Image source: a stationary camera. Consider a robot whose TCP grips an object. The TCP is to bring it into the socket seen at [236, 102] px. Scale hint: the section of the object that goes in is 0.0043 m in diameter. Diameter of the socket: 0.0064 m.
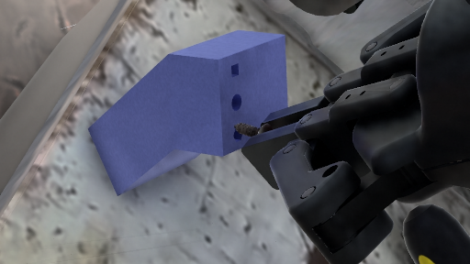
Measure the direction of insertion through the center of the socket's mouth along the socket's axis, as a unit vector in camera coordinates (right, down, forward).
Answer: [-0.81, -0.12, 0.57]

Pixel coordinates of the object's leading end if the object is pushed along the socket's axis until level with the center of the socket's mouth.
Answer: [228, 125]

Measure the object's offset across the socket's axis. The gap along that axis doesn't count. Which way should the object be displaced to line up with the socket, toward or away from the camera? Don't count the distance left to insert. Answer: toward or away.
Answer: away

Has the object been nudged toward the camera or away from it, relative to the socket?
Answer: Toward it

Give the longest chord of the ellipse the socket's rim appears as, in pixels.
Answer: 17

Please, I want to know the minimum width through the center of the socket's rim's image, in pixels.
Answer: 10

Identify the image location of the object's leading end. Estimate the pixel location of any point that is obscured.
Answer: [234, 126]

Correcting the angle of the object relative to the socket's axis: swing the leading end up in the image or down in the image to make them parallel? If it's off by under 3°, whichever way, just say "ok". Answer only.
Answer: Down

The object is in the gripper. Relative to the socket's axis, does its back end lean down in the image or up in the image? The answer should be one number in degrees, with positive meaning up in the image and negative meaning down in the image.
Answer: -8

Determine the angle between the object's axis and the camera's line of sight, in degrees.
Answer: 55

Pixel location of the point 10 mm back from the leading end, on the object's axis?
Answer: [255, 132]

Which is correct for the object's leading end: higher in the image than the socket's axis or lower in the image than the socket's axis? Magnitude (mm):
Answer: 9.0 mm lower

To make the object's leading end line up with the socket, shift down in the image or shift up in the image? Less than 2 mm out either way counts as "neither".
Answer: Up

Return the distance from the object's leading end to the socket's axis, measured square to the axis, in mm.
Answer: 9.7
